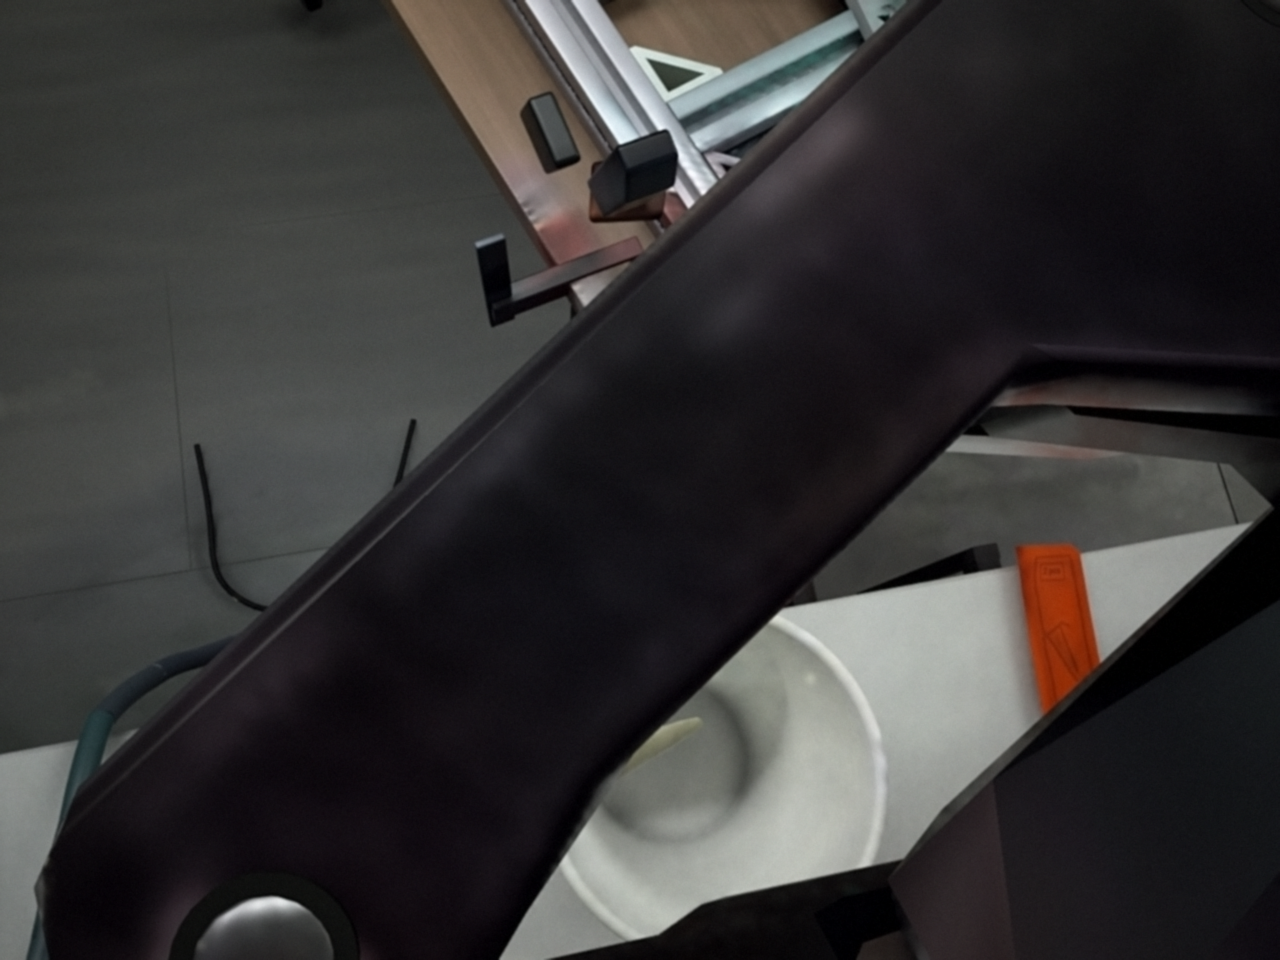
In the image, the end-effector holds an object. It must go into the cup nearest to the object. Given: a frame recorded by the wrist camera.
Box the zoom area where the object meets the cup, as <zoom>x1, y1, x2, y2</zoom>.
<zoom>370, 230, 1100, 960</zoom>
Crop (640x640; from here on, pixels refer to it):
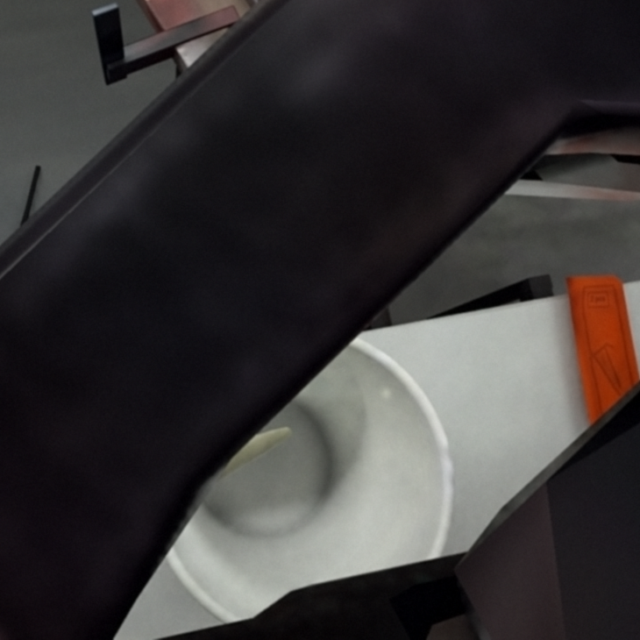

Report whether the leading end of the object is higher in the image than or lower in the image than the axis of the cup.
Higher

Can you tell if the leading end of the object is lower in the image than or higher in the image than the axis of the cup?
Higher

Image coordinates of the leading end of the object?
(287, 431)

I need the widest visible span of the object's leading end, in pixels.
11

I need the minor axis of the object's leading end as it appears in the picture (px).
10

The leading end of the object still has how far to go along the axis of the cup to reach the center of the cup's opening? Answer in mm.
Unclear from nearly end-on: probably 0 to 14 mm. A side view would settle it.

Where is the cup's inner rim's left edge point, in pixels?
(159, 481)

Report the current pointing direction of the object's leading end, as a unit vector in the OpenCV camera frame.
[0.30, 0.06, 0.95]

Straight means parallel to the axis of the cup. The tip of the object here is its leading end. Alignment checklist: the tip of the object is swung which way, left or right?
right

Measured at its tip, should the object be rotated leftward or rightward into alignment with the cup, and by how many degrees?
Leftward, 22°

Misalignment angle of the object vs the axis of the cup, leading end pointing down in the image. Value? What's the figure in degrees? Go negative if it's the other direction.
-9

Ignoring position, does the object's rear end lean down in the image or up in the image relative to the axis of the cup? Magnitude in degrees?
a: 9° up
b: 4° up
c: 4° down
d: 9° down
d

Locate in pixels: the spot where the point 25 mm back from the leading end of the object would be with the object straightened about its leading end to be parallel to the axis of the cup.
(301, 432)

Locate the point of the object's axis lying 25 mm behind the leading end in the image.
(263, 448)

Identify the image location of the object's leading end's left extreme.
(282, 431)

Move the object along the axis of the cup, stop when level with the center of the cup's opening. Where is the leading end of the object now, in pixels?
(284, 431)

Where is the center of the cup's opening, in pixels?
(303, 480)

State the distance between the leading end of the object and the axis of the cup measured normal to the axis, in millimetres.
14.7
